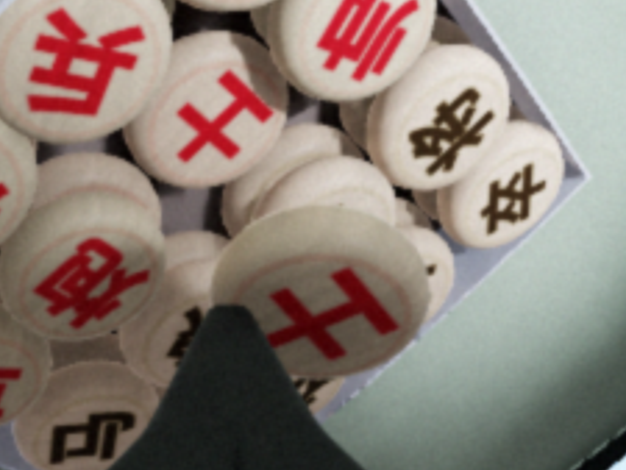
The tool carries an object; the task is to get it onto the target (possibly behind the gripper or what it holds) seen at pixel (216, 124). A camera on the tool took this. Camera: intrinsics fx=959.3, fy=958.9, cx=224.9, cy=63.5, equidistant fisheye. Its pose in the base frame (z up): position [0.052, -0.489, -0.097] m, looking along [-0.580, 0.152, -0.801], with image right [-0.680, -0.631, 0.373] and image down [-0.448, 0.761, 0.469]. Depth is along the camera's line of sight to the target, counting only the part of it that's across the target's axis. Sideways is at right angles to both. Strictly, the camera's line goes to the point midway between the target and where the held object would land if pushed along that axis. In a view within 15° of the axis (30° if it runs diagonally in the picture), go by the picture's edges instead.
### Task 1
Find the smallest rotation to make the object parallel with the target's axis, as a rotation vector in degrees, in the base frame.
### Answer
[19, -17, 0]
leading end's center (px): (319, 273)
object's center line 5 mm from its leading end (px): (319, 302)
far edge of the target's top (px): (251, 174)
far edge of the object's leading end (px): (355, 334)
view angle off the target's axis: 39.4 degrees
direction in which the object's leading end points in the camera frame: [0.07, -0.54, 0.84]
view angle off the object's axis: 45.1 degrees

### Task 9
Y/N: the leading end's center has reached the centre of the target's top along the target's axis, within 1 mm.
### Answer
no
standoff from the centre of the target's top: 35 mm
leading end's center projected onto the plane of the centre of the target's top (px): (215, 126)
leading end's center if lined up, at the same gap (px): (320, 271)
